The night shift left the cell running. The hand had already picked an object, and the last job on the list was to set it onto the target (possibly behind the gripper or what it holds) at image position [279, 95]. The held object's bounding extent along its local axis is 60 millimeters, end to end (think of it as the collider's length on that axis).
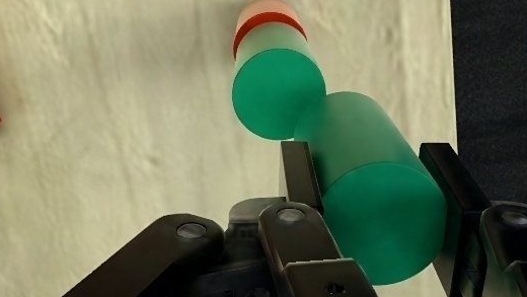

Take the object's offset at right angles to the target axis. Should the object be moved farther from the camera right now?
No

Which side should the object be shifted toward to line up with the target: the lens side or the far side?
the lens side

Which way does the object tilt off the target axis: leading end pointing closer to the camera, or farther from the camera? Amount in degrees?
1° closer

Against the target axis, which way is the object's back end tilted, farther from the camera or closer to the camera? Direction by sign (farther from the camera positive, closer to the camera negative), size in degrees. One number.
+1

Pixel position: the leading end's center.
(343, 139)

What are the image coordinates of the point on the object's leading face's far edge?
(355, 183)

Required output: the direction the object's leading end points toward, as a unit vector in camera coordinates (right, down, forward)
[0.01, -0.34, 0.94]

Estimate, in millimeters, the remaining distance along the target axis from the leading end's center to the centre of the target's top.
Can't tell exactly from nearly end-on: about 10 to 33 mm. A look from the side would help.

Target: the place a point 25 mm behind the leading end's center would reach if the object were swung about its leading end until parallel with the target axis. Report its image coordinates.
(354, 167)

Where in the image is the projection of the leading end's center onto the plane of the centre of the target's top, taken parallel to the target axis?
(337, 126)
